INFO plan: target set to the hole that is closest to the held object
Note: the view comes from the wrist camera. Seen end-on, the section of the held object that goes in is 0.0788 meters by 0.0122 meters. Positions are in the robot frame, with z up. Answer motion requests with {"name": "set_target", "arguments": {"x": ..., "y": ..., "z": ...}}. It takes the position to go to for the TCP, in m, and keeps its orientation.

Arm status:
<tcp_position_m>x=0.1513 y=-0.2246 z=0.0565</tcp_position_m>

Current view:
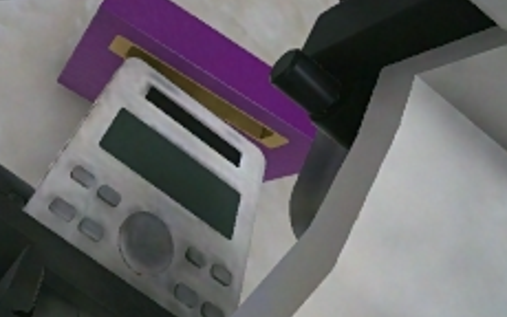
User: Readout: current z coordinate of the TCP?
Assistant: 0.0565 m
